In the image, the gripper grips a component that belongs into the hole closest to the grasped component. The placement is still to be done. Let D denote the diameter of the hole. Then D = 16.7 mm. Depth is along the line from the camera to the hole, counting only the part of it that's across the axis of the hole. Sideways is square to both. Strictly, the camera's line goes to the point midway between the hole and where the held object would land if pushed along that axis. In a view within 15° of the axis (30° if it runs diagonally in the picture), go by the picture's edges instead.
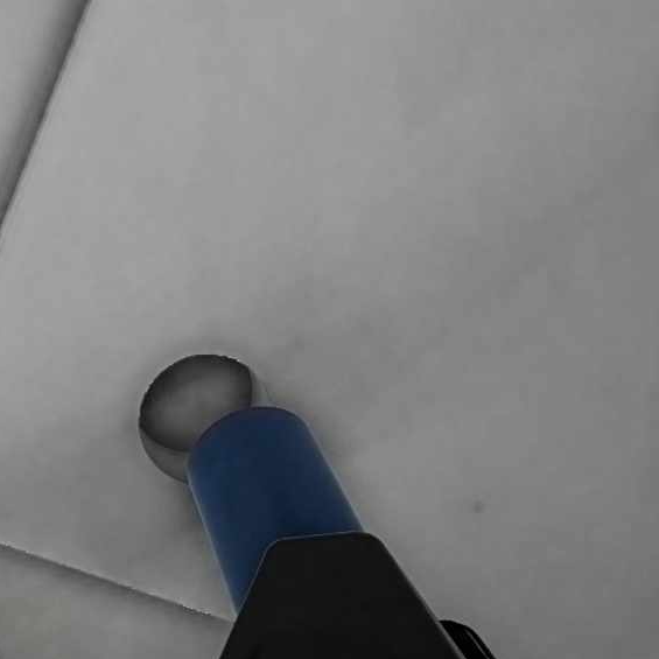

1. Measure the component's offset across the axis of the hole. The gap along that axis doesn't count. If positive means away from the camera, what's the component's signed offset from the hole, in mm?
+5 mm

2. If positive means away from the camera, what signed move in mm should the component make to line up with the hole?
-5 mm

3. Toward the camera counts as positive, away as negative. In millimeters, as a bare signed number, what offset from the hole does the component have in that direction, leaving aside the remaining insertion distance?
-5

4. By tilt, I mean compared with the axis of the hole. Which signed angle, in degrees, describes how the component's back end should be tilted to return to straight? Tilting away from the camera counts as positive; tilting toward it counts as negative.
-20°

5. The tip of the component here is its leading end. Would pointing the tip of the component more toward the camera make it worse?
Yes

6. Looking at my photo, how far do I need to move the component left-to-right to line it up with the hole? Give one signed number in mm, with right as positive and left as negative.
-2 mm

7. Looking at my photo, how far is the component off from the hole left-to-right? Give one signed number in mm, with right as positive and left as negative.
+2 mm
